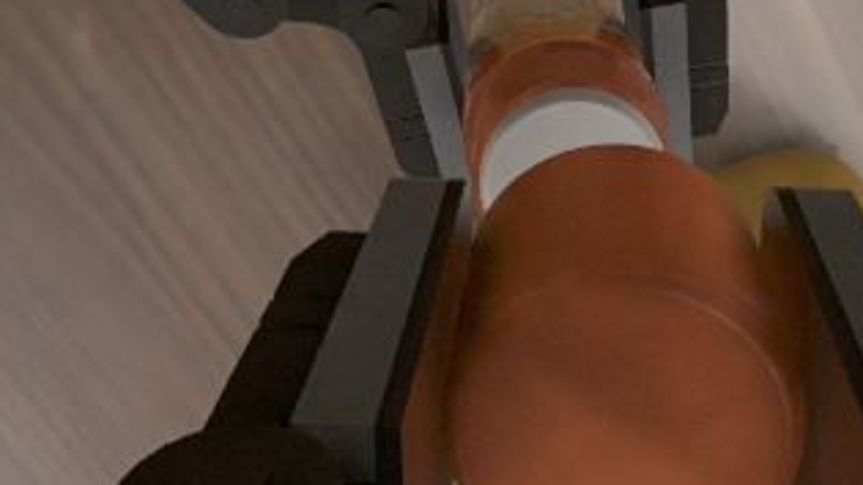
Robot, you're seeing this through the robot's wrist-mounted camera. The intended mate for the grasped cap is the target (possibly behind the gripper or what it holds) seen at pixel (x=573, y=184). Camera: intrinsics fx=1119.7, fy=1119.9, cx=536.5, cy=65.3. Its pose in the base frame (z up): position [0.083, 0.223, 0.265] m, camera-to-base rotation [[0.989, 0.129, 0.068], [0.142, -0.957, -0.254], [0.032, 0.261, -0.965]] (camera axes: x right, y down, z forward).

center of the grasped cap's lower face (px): [613, 278]
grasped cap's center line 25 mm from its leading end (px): [623, 441]
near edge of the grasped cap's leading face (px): [587, 144]
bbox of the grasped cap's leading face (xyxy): [469, 143, 759, 404]
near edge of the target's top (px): [555, 94]
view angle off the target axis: 22°
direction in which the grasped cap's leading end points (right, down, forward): [0.04, -0.29, 0.96]
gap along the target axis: 28.8 mm
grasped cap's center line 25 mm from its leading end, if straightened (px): [647, 431]
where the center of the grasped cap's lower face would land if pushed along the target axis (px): [589, 170]
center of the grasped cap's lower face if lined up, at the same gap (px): [593, 295]

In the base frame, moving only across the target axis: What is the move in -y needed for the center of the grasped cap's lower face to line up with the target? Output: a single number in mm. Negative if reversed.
+2.0

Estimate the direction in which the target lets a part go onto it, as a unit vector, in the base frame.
[0.00, 0.00, -1.00]

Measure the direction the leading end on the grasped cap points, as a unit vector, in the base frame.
[0.06, 0.04, -1.00]

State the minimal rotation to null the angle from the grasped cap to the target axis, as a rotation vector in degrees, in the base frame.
[-2, 4, 0]

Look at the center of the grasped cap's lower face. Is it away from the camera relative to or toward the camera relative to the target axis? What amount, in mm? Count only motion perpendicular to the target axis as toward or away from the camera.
toward, 1.3 mm

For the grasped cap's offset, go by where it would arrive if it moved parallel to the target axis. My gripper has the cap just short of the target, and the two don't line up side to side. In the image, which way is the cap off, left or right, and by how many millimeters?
Right, 2.2 mm

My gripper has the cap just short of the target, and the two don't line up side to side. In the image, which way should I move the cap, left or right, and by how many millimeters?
Left, 2.2 mm
